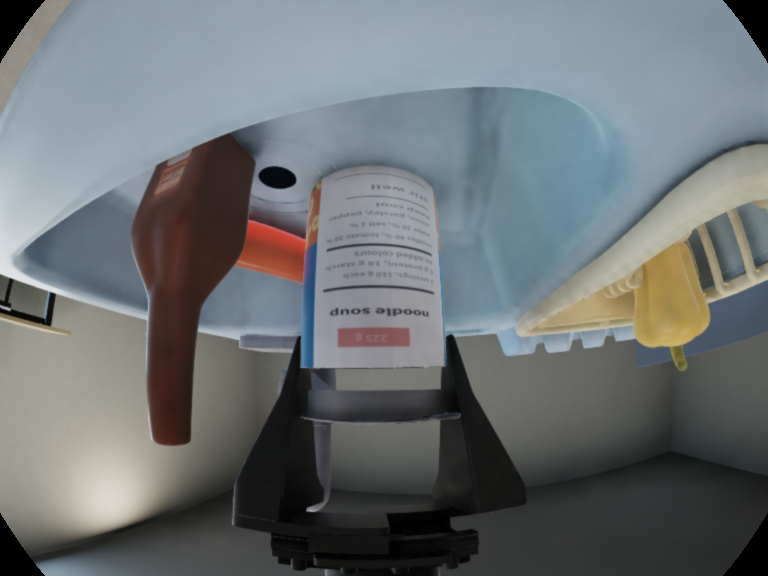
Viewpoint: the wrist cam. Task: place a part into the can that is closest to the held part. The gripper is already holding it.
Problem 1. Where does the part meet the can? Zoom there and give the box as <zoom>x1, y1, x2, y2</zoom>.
<zoom>260, 240, 490, 470</zoom>
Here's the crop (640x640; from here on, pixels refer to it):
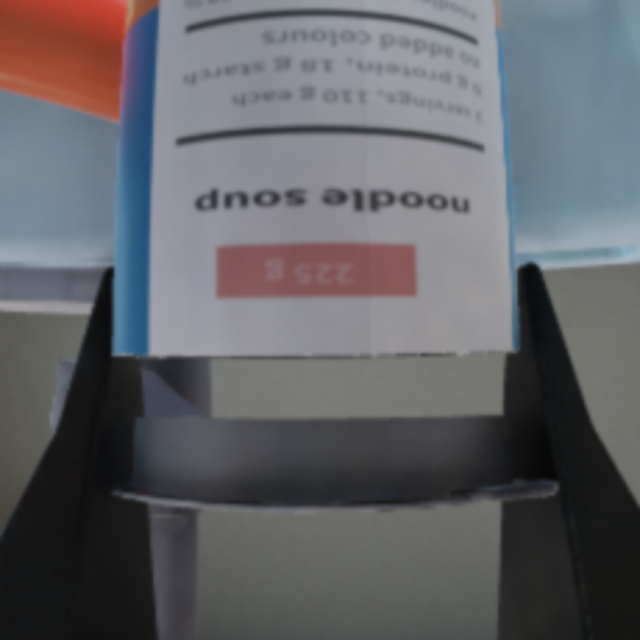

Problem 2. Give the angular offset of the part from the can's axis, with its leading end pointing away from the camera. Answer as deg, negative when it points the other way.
5

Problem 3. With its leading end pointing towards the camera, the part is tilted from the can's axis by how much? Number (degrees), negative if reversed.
-5

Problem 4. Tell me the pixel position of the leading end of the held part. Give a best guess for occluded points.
(322, 421)

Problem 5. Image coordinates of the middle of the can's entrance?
(316, 357)

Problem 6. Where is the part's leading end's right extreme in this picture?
(505, 415)

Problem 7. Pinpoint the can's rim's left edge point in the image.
(123, 355)

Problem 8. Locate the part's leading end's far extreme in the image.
(321, 424)

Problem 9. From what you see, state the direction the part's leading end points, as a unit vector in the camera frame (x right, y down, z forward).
[-0.02, -0.94, 0.35]

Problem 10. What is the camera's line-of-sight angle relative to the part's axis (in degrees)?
89°

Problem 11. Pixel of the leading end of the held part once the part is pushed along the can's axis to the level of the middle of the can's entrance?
(321, 357)
